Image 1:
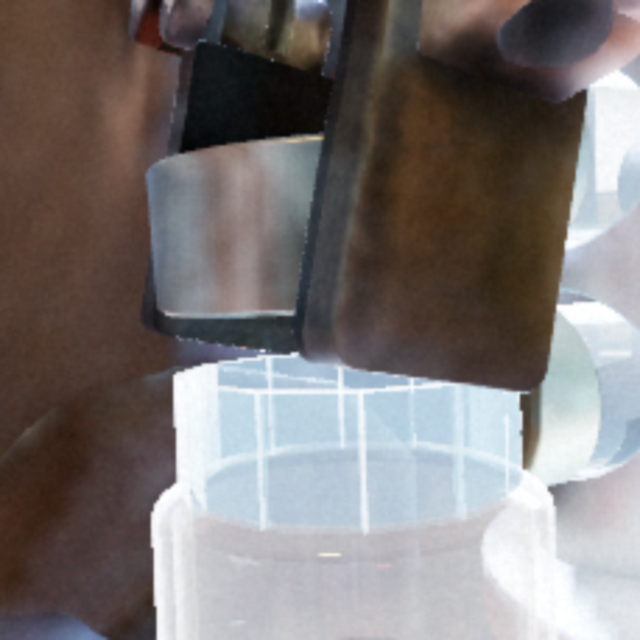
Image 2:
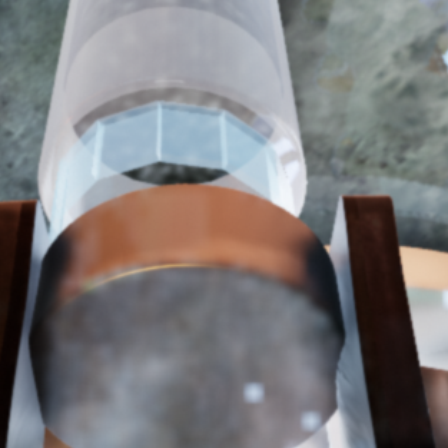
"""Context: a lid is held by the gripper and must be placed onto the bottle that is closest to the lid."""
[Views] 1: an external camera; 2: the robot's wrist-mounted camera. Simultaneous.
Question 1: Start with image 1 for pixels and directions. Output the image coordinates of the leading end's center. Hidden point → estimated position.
(355, 299)

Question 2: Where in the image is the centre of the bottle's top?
(347, 367)

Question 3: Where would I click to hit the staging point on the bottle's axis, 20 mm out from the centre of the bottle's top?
(340, 180)

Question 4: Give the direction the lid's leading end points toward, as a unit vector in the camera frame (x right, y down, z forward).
[0.07, 1.00, 0.07]

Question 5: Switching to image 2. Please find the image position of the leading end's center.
(187, 299)

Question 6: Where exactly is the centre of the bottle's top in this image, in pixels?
(173, 252)

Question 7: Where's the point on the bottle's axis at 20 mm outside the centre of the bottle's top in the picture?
(172, 359)

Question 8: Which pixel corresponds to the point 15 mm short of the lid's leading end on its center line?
(188, 381)

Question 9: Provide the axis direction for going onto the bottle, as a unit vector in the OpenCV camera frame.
[-0.06, -0.67, 0.74]

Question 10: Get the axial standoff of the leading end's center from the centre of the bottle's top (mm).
7.2 mm

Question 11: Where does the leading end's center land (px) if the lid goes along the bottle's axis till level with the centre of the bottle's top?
(187, 264)

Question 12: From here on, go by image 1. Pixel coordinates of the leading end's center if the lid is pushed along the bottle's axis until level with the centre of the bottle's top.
(357, 364)

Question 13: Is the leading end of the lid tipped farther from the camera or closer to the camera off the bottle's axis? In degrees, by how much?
Farther, 1 degree

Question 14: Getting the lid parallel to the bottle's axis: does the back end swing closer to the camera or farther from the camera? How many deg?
Farther, 1 degree

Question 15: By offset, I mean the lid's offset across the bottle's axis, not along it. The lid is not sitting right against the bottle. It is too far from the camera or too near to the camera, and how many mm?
Too far from the camera, by 2.9 mm.

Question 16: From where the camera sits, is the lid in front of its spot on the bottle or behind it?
behind

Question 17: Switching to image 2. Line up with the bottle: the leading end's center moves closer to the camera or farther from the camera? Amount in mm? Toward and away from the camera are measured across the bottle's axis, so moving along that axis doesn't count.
Closer, 2.4 mm

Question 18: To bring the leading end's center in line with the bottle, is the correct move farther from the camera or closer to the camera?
Closer
